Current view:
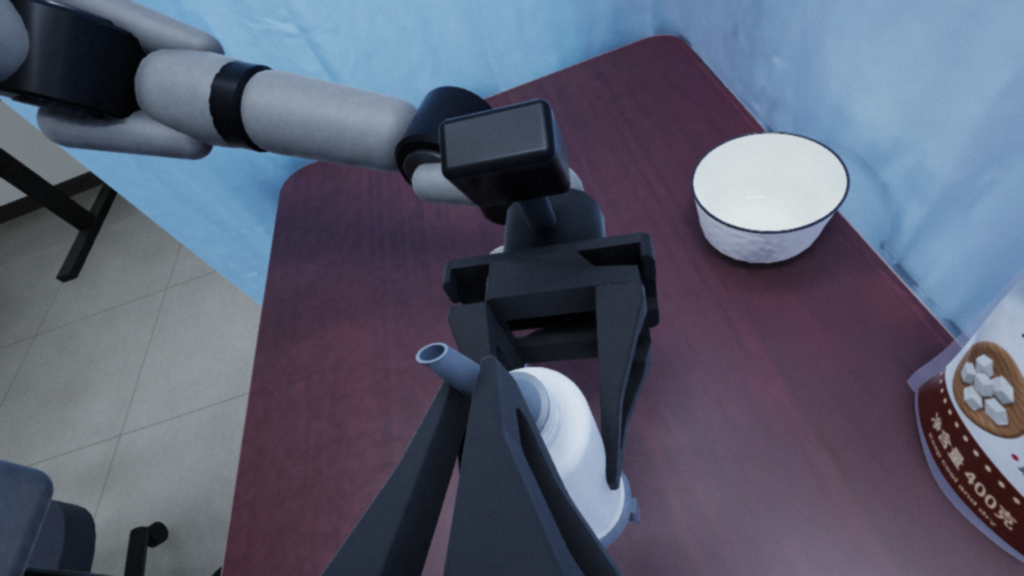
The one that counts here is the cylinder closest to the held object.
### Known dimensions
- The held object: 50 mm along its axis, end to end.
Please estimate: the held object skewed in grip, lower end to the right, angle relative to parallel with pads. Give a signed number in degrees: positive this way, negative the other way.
-1
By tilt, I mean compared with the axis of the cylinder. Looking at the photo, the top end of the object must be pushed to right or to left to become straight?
right
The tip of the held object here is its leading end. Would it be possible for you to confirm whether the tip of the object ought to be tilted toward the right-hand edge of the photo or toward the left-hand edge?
It ought to be tilted toward the left-hand edge.
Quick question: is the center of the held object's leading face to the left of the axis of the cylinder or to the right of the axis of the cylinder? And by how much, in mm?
1.8 mm right
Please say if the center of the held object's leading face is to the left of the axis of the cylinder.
no
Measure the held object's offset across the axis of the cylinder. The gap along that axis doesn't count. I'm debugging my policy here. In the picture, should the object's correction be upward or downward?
Upward
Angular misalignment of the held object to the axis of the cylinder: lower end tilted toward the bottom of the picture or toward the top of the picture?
up
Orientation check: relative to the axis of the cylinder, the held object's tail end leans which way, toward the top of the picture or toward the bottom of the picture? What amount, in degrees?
5° down
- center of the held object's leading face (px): (514, 408)
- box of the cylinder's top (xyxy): [477, 370, 553, 446]
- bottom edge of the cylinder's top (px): (514, 446)
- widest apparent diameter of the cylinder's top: 80 px
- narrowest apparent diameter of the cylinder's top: 71 px
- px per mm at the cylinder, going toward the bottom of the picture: 3.0
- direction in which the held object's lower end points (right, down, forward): [0.40, 0.46, 0.79]
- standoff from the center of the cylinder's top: 6.7 mm
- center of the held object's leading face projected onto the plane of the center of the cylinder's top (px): (520, 416)
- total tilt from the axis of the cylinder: 9°
